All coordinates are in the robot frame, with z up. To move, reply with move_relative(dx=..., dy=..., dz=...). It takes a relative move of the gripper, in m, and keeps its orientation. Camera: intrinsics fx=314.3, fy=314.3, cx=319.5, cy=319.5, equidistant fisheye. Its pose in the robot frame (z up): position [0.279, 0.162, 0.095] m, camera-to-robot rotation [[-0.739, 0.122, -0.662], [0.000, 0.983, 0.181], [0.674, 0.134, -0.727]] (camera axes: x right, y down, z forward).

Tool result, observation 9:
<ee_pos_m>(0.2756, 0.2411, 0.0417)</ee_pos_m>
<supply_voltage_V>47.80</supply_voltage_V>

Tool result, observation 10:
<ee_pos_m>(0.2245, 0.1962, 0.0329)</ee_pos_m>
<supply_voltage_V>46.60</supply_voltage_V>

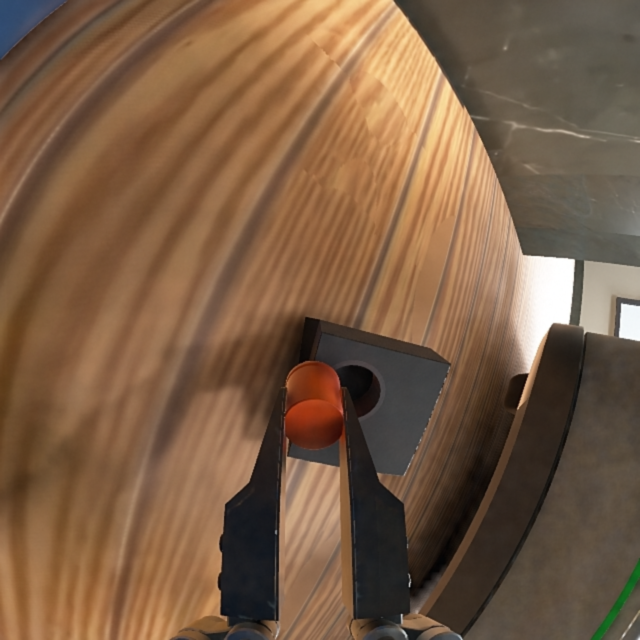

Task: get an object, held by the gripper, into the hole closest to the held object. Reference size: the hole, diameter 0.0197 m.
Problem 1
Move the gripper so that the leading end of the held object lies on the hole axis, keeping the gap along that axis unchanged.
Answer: move_relative(dx=-0.0097, dy=0.0034, dz=0.0084)
